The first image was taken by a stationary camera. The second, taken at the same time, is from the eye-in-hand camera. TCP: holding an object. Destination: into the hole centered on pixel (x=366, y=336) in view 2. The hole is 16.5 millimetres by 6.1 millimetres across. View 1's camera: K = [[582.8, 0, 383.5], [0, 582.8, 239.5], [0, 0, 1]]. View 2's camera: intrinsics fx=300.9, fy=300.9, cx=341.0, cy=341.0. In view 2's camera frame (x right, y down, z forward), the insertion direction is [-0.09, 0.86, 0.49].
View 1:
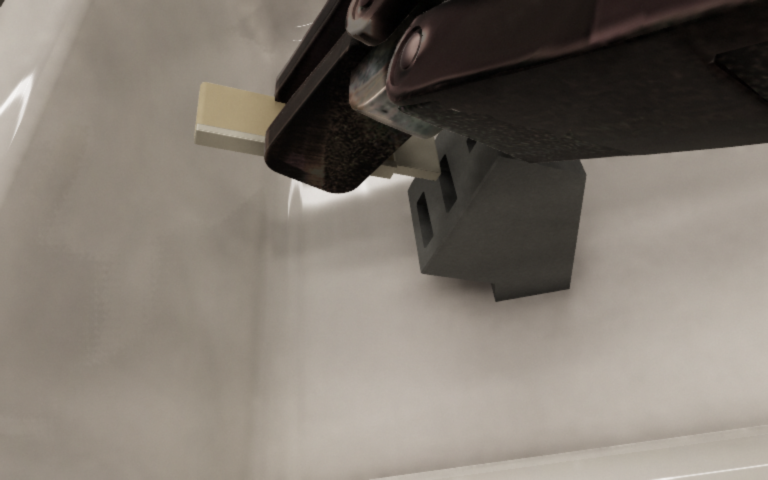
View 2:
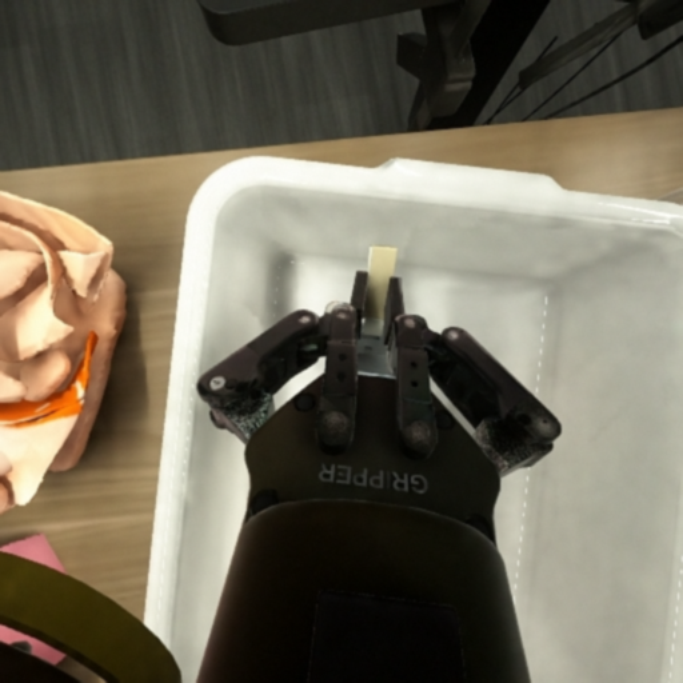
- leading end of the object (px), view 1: (435, 158)
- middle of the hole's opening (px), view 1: (446, 182)
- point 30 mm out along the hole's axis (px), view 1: (329, 159)
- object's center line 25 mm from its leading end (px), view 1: (337, 139)
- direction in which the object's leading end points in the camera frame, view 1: [0.93, 0.13, 0.35]
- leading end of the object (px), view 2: (372, 334)
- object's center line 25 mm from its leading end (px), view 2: (377, 298)
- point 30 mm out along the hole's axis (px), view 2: (373, 294)
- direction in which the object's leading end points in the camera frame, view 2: [-0.05, 0.86, 0.51]
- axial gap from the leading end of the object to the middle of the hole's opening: 4.5 mm
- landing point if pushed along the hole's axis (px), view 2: (371, 340)
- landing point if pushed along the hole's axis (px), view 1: (452, 161)
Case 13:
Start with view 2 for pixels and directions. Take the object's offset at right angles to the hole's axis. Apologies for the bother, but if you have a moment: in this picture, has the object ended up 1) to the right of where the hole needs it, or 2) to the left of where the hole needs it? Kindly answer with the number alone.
1
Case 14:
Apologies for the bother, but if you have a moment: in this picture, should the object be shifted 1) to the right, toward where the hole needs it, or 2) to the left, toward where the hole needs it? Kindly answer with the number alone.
2
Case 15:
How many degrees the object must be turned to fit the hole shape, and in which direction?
4° counterclockwise
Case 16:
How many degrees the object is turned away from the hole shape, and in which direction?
4° clockwise
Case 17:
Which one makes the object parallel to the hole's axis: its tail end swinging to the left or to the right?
right
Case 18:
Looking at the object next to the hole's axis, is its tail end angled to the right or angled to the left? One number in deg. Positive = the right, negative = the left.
-2
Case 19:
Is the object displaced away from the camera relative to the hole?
No
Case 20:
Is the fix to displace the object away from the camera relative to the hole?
Yes
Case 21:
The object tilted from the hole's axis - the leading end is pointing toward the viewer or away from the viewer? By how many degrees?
1° away
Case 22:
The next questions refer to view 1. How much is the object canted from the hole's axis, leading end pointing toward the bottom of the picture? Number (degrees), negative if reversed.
-1
